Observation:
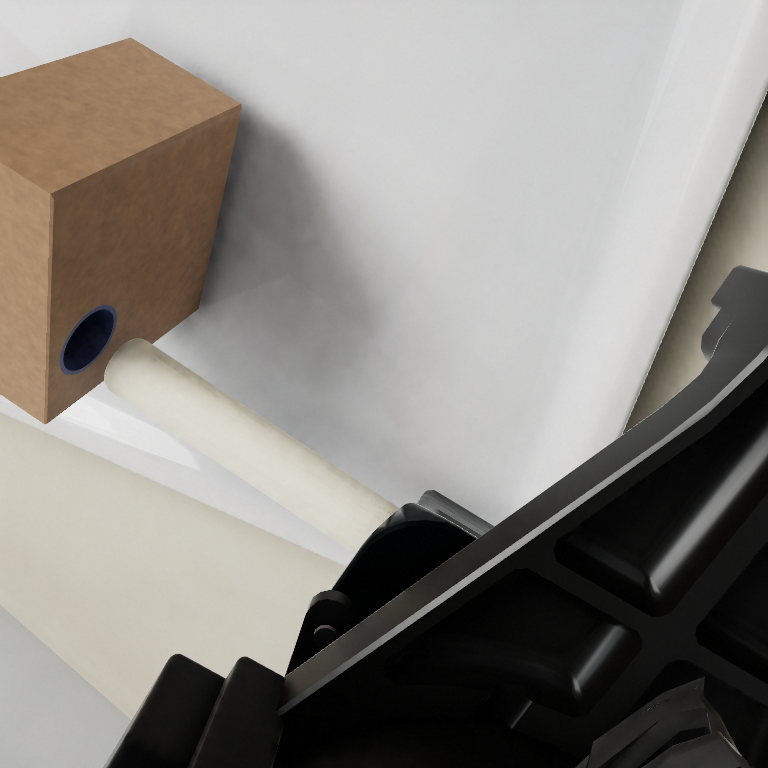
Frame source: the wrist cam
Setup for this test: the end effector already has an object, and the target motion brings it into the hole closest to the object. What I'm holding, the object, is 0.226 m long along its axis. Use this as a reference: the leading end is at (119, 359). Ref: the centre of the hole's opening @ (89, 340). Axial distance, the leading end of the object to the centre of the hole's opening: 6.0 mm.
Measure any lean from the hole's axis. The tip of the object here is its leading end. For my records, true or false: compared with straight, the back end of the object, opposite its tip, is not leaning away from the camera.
False

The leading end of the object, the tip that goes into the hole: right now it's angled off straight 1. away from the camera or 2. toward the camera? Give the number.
2

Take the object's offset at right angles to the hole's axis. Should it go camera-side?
Yes.

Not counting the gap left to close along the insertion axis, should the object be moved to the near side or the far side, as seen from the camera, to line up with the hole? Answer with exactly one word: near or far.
near
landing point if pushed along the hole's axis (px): (98, 345)
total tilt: 5°
